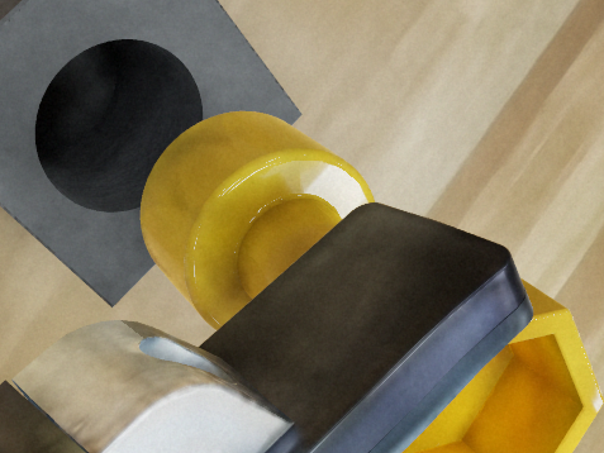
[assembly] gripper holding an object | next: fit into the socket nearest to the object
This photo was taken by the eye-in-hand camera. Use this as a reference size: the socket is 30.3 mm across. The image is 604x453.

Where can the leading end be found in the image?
x=231, y=202

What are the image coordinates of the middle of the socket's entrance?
x=123, y=127

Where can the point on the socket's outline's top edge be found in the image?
x=115, y=39

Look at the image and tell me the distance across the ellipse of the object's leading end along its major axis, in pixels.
193

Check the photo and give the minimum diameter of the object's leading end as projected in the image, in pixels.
165

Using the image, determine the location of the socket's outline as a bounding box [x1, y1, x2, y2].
[35, 39, 202, 211]

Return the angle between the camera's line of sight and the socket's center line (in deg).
28

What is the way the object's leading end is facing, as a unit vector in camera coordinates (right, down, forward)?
[-0.47, -0.37, 0.80]

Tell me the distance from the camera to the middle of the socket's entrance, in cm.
18.0 cm

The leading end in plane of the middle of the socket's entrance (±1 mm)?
No

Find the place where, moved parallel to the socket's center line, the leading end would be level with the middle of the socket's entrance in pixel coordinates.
x=146, y=145

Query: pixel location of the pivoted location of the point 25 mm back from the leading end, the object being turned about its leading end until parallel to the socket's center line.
x=321, y=262

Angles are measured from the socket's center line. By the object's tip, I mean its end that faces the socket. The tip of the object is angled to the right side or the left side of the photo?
It is angled to the right side.

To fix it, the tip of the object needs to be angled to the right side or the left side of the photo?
It needs to be angled to the left side.

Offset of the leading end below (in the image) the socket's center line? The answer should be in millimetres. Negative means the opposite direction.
3.9

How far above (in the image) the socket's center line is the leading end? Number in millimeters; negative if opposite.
-3.9
